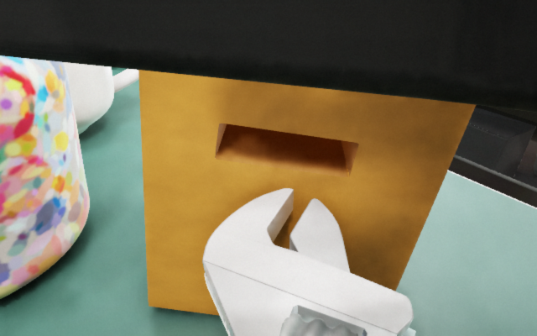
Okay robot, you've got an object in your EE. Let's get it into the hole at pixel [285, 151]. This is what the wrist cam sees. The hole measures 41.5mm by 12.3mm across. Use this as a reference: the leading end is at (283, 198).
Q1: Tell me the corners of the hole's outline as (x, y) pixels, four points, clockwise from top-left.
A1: (217, 122), (359, 142), (349, 178), (215, 159)
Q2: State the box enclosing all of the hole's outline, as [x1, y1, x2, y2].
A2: [215, 122, 359, 178]
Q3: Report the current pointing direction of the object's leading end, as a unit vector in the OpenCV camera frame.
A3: [0.05, -0.69, 0.72]
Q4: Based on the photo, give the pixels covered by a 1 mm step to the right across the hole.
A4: 3.4
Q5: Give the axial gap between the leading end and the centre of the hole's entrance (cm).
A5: 0.24
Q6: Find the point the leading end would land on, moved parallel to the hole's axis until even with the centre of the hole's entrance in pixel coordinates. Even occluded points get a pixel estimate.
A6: (283, 193)
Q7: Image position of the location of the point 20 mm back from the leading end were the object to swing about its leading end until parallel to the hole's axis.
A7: (282, 241)
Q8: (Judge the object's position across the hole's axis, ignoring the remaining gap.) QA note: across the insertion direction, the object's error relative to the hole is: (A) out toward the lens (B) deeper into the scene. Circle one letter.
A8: B
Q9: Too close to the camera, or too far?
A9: Too far.
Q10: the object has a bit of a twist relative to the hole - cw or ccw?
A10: ccw
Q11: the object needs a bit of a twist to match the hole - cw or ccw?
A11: cw
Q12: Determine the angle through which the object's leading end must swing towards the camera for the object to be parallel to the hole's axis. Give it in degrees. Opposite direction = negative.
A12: -13
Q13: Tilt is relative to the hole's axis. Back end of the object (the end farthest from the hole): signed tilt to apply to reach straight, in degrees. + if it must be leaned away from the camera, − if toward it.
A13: -13°
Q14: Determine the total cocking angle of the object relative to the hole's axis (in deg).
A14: 13
